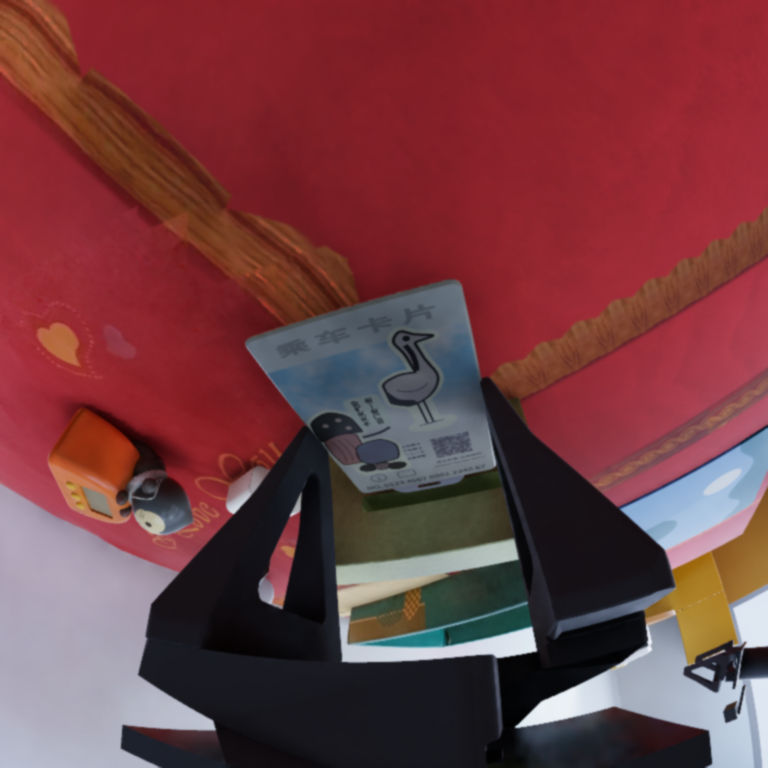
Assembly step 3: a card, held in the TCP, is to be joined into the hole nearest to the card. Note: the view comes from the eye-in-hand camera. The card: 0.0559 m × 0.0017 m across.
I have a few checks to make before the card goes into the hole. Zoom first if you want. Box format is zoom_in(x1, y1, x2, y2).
zoom_in(270, 240, 580, 550)
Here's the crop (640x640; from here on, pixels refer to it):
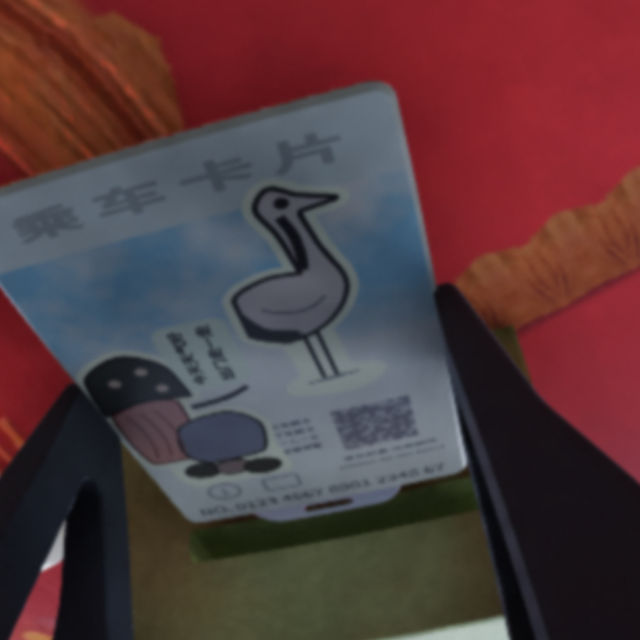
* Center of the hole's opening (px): [335, 521]
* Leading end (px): [332, 511]
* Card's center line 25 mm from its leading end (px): [302, 451]
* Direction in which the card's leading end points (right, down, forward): [0.30, 0.63, 0.71]

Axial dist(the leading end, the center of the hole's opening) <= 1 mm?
Yes
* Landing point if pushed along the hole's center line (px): [332, 511]

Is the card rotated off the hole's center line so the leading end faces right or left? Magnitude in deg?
1° right

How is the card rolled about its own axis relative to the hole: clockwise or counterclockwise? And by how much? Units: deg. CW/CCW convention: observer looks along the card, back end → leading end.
0°

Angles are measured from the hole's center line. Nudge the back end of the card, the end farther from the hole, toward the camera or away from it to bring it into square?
Away from it

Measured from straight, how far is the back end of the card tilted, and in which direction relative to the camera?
2°, toward the camera

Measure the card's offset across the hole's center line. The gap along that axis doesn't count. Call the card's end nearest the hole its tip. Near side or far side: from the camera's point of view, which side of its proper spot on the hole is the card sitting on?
Far side

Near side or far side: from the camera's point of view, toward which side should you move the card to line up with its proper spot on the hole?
Near side
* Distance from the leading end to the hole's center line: 2.4 mm
